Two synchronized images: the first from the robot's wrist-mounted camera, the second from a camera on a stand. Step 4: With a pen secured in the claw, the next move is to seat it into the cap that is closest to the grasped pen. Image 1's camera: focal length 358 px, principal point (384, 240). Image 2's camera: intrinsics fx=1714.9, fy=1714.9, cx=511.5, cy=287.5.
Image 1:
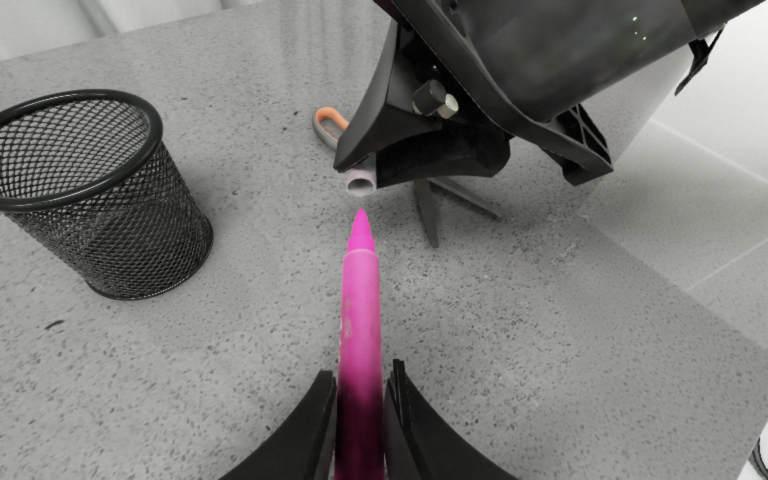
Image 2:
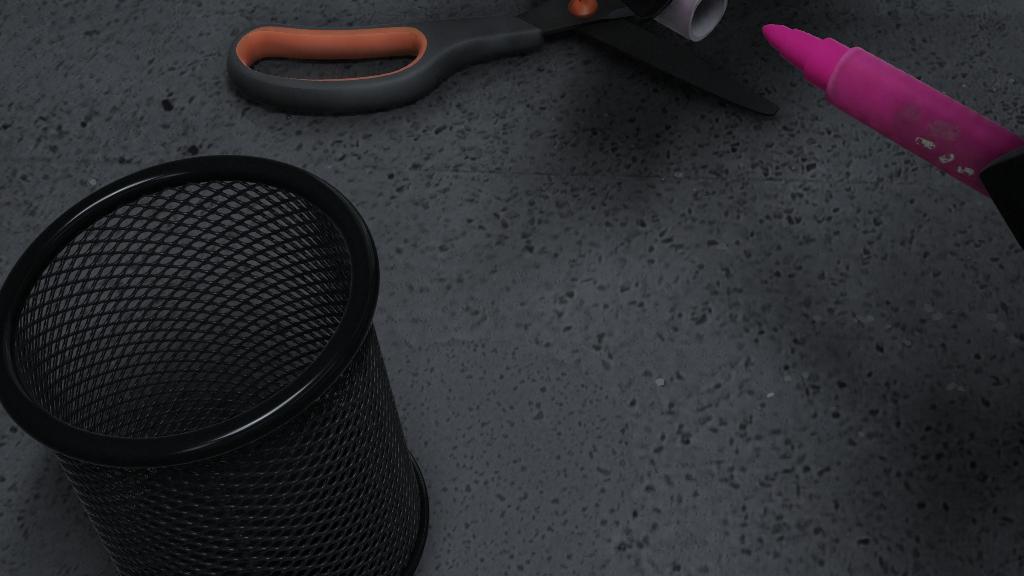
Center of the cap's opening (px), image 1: (360, 187)
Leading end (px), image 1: (361, 209)
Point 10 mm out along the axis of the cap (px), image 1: (360, 203)
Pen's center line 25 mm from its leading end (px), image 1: (361, 258)
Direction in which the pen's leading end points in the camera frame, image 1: [-0.03, -0.84, 0.54]
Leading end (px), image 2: (763, 27)
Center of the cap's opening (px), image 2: (707, 13)
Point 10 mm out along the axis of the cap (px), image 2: (737, 30)
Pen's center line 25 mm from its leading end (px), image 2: (844, 74)
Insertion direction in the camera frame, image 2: [-0.70, -0.51, 0.51]
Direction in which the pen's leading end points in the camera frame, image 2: [-0.70, -0.52, 0.50]
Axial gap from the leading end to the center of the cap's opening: 17.9 mm
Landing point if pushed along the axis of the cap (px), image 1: (361, 179)
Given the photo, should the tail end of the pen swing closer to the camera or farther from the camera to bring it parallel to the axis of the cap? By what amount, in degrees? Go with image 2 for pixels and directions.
0.5° closer
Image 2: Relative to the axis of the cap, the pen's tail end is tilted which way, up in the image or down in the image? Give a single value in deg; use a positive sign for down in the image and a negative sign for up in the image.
+0.6
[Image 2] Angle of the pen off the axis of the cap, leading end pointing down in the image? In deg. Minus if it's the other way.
-0.6
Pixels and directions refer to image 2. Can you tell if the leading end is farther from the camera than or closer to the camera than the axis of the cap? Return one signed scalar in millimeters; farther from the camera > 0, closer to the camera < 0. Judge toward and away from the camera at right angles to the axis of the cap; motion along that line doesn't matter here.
-3.7
